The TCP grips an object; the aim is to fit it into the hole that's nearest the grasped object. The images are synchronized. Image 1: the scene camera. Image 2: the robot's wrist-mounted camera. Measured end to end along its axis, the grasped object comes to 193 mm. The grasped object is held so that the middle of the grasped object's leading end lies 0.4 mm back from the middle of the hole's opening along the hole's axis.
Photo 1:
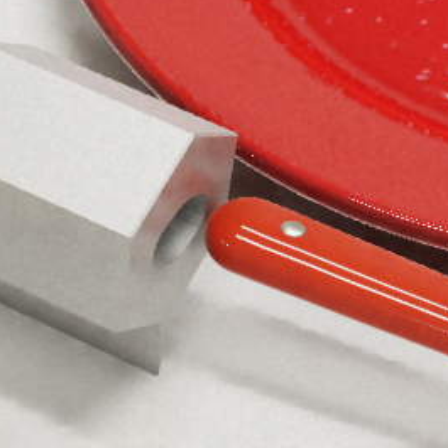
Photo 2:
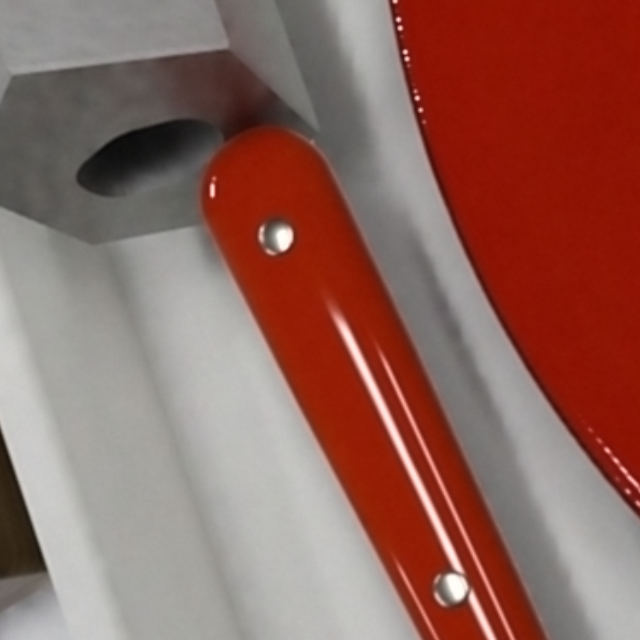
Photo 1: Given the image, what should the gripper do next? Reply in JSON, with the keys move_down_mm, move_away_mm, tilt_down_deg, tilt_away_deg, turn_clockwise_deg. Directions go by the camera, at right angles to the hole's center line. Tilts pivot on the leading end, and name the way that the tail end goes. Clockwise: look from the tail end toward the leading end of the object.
{"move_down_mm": 4.3, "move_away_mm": -11.2, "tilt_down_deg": 2, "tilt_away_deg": -6, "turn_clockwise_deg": 0}
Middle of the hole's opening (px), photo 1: [180, 231]
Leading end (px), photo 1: [208, 219]
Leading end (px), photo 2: [241, 139]
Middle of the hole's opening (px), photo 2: [151, 160]
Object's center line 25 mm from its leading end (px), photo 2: [320, 302]
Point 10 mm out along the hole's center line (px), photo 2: [174, 228]
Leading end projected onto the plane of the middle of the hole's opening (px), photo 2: [240, 136]
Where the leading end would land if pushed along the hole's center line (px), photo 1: [206, 219]

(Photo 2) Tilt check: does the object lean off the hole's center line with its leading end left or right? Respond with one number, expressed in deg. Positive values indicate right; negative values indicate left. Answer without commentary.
-6

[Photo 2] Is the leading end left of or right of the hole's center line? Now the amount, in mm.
11.9 mm right

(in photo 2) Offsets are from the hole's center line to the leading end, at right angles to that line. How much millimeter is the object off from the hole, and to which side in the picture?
11.9 mm to the right
